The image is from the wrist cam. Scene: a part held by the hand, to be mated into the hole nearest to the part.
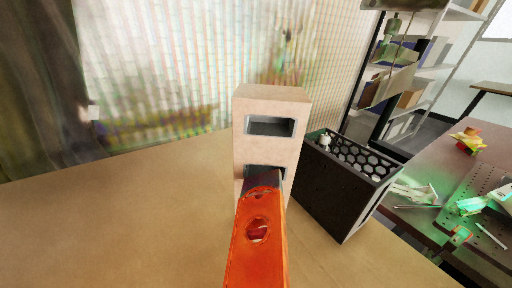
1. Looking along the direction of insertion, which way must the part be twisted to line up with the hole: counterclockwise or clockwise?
clockwise
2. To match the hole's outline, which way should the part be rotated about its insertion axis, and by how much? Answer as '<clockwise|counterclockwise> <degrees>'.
clockwise 25.4
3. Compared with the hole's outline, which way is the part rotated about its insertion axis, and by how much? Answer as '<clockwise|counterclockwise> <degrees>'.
counterclockwise 25.4
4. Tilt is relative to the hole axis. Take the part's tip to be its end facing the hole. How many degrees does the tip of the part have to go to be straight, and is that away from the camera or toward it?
4.8°, away from the camera
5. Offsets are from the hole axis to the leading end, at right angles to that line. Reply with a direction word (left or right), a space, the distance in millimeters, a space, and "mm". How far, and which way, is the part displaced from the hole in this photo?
left 2.3 mm
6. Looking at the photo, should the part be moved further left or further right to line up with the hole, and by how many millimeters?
Further right, 2.3 mm
